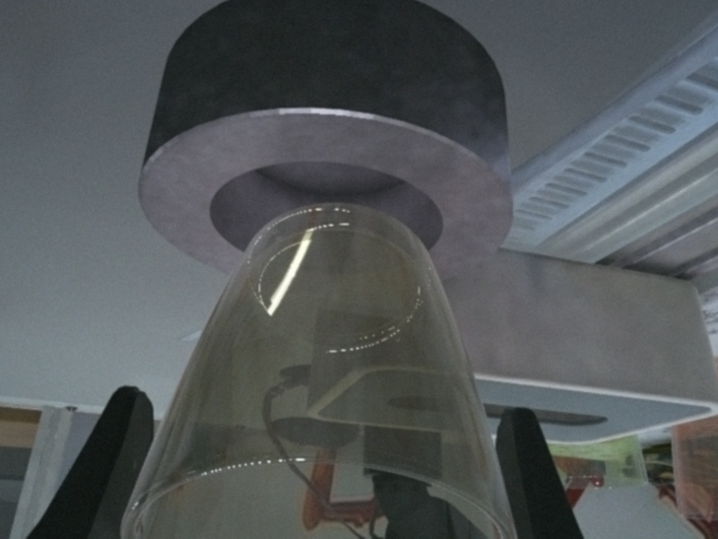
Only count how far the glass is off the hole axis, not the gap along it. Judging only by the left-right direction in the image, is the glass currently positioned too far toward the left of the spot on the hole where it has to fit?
No
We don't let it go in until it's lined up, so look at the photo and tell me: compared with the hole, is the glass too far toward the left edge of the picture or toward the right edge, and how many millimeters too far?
Toward the right edge, 4 mm
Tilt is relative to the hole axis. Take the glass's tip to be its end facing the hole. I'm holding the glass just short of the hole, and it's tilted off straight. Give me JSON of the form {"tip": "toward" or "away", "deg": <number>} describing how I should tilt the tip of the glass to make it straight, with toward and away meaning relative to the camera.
{"tip": "toward", "deg": 24}
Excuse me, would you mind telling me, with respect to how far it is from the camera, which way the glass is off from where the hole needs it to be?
Too near the camera
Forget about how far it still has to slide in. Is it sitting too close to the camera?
Yes
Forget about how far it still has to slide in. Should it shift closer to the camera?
No
